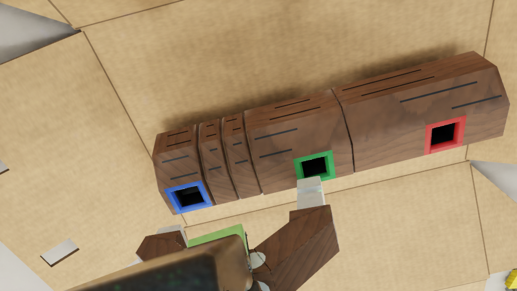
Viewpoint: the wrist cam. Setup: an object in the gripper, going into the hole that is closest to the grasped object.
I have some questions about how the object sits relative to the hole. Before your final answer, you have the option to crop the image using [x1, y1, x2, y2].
[250, 150, 390, 290]
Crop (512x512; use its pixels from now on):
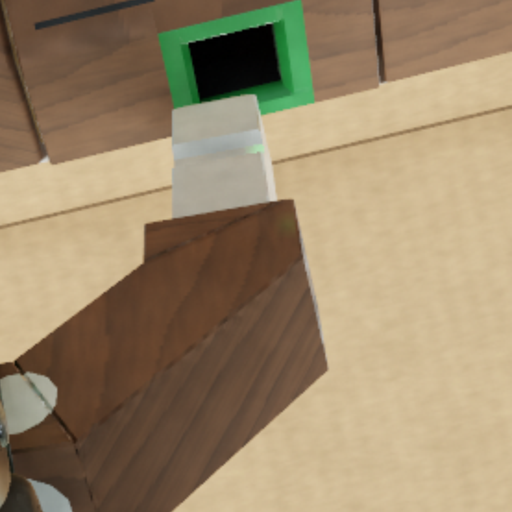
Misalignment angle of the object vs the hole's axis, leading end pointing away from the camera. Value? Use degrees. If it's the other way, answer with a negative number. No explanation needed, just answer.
17.1
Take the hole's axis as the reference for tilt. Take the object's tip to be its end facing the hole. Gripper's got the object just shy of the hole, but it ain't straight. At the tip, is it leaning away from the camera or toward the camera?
Away
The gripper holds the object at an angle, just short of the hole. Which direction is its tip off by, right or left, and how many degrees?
Right, 6.4 degrees
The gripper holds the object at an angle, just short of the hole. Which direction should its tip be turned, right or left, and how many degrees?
Left, 6.4 degrees
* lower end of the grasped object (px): (221, 126)
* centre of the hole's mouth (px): (238, 69)
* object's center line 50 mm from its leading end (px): (237, 350)
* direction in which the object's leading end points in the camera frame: [0.10, -0.39, 0.91]
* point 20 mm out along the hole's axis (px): (272, 165)
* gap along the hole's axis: 8 mm
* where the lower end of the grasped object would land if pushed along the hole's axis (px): (209, 88)
